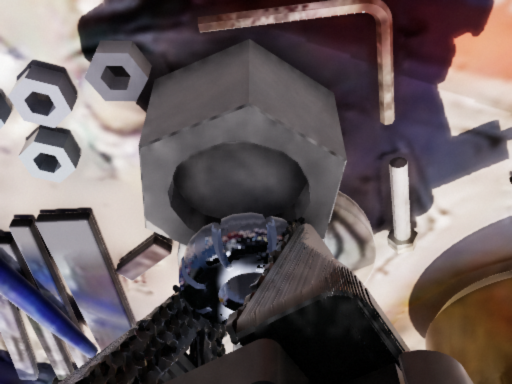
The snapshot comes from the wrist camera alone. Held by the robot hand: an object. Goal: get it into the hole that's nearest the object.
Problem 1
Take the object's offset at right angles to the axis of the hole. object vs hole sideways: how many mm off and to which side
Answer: 1.9 mm, right

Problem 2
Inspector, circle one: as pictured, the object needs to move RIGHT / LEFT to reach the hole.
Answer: Left

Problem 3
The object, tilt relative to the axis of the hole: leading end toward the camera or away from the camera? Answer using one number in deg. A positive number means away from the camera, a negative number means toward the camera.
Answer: 3

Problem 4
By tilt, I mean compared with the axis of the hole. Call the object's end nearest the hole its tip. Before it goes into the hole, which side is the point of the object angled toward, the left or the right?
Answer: It's angled toward the left.

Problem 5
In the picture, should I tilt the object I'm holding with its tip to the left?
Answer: No

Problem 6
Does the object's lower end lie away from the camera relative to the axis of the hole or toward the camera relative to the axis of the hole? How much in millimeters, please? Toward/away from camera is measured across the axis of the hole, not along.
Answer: away, 18.9 mm

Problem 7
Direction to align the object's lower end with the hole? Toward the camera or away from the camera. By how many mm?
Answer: toward, 18.9 mm
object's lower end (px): (245, 253)
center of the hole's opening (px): (239, 197)
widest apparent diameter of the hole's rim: 144 px
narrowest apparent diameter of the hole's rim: 102 px
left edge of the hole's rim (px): (167, 195)
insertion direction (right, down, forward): [0.00, -0.69, 0.72]
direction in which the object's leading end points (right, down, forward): [-0.11, -0.65, 0.75]
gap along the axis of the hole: 5.1 mm
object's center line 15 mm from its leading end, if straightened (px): (244, 293)
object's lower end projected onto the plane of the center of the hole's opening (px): (245, 240)
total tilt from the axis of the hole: 7 degrees
